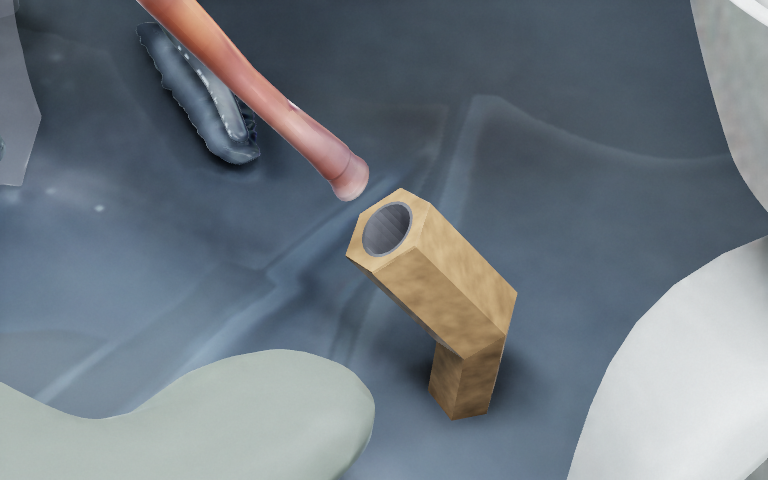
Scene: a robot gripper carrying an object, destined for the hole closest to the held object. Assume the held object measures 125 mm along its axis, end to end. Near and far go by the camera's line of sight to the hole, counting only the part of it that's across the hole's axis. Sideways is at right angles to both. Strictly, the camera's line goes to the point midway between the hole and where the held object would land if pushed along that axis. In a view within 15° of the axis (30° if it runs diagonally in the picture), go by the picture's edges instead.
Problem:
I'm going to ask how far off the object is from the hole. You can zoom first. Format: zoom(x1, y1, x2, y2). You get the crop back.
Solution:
zoom(220, 40, 490, 310)
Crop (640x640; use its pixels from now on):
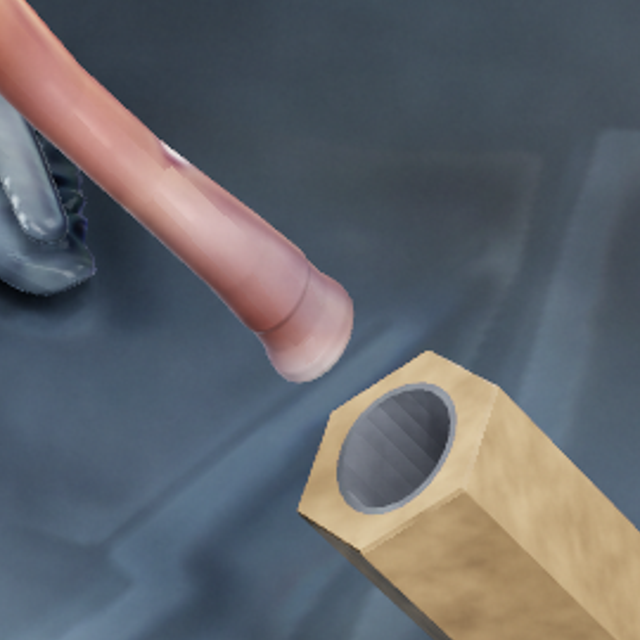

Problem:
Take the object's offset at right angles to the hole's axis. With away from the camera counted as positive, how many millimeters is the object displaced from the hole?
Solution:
-5.3 mm

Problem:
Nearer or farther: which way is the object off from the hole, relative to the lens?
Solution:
Nearer

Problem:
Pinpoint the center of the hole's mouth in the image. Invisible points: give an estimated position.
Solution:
(394, 448)

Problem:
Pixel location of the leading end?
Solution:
(321, 341)

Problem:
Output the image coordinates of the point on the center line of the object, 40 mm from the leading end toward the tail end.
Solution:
(53, 81)

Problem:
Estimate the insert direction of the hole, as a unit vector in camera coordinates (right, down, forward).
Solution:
[0.57, 0.55, 0.60]

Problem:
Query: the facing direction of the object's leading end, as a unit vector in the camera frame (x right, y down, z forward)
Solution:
[0.58, 0.55, 0.60]

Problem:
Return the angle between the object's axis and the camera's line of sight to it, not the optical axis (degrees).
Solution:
55.4 degrees

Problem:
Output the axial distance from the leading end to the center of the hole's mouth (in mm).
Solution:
19.1 mm

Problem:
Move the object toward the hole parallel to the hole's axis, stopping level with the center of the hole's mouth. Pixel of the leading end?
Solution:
(434, 453)

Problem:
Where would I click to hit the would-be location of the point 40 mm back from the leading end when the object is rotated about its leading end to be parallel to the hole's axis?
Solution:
(55, 79)
